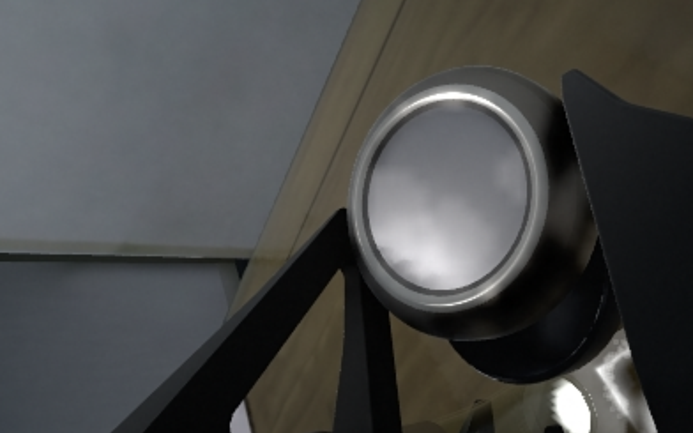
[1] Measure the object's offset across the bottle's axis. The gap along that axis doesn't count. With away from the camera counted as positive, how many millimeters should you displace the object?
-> -1 mm
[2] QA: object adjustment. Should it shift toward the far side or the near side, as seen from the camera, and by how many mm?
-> Near side, 1 mm
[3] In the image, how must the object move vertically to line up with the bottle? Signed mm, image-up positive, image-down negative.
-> -14 mm
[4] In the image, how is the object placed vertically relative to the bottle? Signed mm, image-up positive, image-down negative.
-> +14 mm
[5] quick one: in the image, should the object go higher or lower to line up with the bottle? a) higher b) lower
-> b
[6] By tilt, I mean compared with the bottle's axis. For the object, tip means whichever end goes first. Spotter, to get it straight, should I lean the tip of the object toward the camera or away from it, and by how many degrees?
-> Toward the camera, 15°
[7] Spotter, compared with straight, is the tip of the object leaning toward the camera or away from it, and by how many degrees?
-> Away from the camera, 15°
